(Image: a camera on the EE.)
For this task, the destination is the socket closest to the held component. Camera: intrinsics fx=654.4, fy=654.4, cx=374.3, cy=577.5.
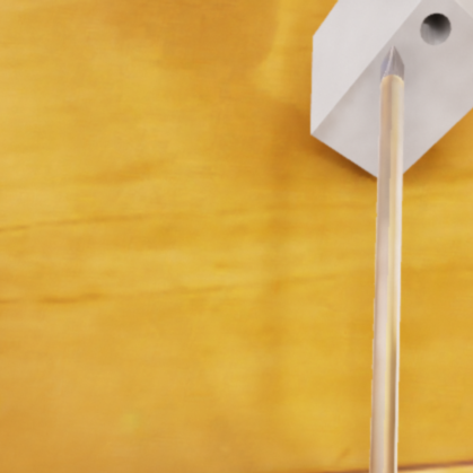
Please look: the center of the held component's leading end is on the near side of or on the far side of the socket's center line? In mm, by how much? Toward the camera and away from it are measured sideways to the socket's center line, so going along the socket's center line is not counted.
2.1 mm to the near side
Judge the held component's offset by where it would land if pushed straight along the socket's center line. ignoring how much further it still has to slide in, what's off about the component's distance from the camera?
it's too close
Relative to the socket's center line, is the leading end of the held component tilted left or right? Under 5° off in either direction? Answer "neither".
neither
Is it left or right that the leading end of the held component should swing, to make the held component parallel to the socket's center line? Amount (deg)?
1.3° left
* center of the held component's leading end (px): (393, 46)
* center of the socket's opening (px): (435, 29)
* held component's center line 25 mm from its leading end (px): (390, 148)
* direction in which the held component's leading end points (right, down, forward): [0.03, -0.98, 0.20]
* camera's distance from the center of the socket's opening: 18.2 cm
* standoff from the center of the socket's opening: 6.3 mm
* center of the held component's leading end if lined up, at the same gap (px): (436, 53)
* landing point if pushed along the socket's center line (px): (392, 22)
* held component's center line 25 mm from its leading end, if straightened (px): (393, 147)
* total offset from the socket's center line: 9.2 mm
